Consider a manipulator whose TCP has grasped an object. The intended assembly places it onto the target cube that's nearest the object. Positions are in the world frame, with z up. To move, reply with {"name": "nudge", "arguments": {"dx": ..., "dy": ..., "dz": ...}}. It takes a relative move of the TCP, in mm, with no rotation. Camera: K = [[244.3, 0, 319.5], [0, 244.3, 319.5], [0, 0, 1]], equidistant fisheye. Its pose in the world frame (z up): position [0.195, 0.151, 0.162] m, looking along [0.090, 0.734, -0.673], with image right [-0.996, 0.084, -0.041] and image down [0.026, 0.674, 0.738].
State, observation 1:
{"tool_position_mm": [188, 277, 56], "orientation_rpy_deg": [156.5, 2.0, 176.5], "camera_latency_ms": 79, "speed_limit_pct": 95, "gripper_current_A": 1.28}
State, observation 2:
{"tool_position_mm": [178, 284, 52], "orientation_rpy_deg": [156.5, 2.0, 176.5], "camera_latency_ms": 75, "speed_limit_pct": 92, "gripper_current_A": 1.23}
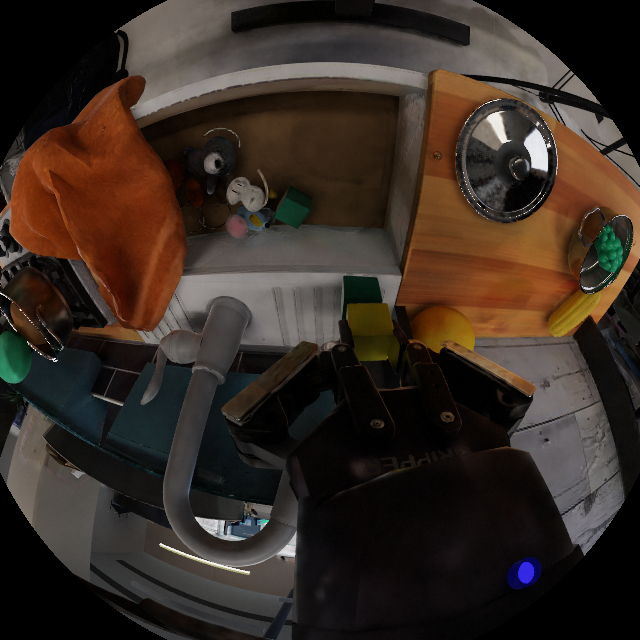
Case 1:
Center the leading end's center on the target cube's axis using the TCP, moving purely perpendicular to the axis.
{"name": "nudge", "arguments": {"dx": 2, "dy": 7, "dz": 0}}
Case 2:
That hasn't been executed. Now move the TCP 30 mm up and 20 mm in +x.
{"name": "nudge", "arguments": {"dx": 20, "dy": 0, "dz": 30}}
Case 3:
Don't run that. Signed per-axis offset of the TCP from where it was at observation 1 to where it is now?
[-10, 7, -4]
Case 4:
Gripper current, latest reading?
1.23 A
